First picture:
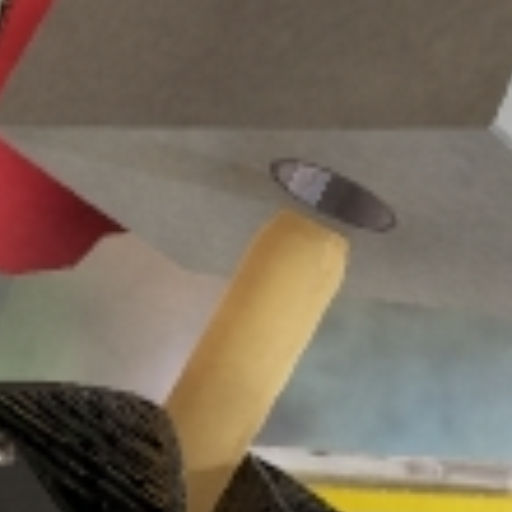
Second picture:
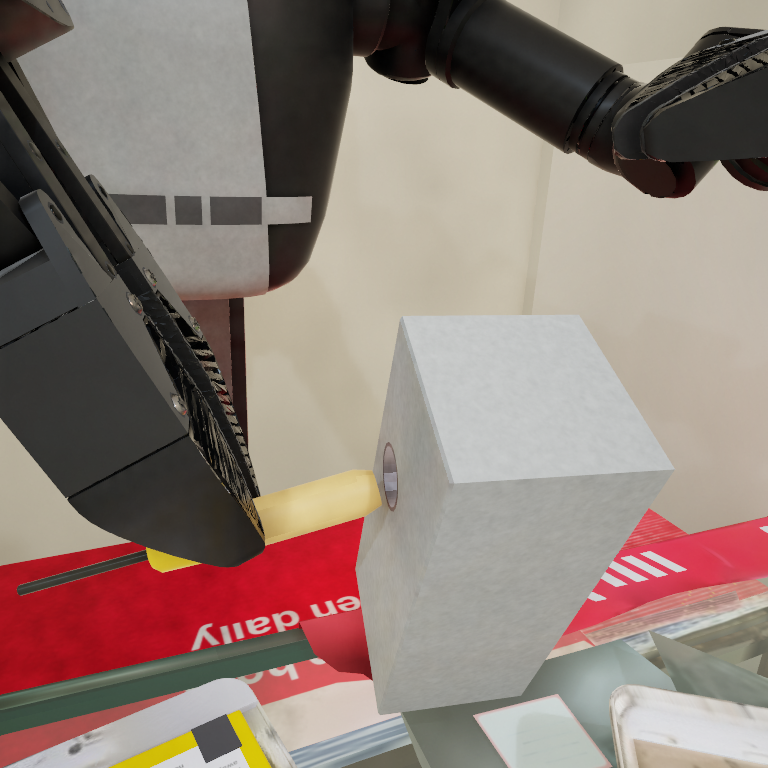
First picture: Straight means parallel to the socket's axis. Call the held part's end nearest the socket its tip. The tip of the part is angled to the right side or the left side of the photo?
It is angled to the right side.

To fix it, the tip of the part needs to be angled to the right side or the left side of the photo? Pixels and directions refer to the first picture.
It needs to be angled to the left side.

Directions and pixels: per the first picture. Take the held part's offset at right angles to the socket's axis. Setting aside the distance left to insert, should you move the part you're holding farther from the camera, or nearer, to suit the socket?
Nearer

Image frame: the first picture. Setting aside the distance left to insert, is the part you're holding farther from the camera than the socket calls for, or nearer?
Farther

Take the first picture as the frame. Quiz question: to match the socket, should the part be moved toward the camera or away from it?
Toward it

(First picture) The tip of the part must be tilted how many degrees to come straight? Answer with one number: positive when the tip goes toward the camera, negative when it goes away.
-13.8°
